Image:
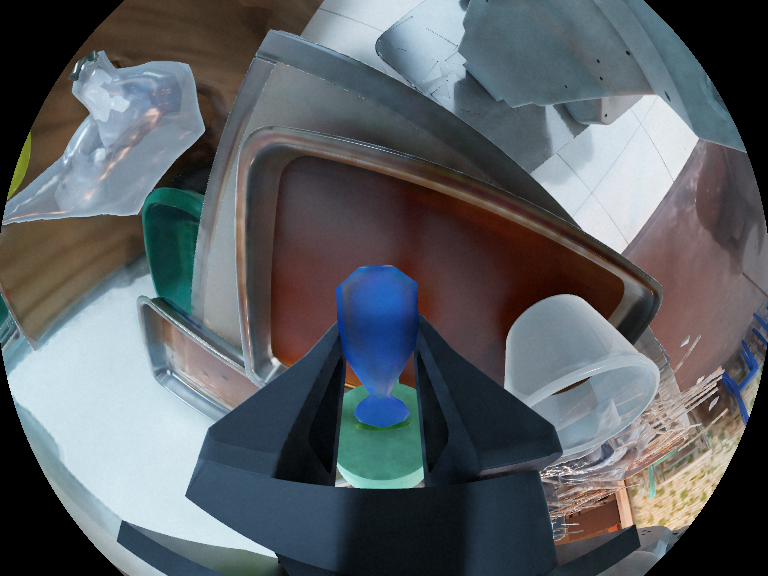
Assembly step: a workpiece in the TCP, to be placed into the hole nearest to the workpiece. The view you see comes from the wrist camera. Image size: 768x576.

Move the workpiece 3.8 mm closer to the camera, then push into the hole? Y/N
No. That move goes the wrong way. Tilt the workpiece's rear end 6° farther from the camera, pivoting on its leading end. Move the workpiece 3.8 mm farther from the camera. Then push it straight in.
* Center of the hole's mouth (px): [382, 425]
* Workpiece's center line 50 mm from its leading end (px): [381, 388]
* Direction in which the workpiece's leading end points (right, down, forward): [0.01, 0.79, 0.62]
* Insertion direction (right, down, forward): [0.03, 0.85, 0.53]
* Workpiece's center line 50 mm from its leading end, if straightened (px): [379, 380]
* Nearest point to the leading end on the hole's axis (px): [381, 421]
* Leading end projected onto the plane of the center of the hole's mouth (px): [382, 430]
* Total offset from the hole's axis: 3.8 mm
